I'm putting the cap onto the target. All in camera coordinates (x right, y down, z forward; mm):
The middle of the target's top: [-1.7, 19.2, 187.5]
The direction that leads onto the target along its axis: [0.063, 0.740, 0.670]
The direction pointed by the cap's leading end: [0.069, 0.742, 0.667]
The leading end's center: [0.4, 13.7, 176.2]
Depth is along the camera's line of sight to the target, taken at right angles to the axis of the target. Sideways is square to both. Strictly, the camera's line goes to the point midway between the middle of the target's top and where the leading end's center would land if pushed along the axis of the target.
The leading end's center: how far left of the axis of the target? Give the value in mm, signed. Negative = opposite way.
-2.5
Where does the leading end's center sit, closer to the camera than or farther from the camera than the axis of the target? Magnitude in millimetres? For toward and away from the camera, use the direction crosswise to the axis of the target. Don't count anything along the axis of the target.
Closer, 4.9 mm
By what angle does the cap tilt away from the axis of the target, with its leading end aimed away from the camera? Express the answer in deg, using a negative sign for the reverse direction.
-0.3
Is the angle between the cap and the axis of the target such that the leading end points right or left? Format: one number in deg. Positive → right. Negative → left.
0.3
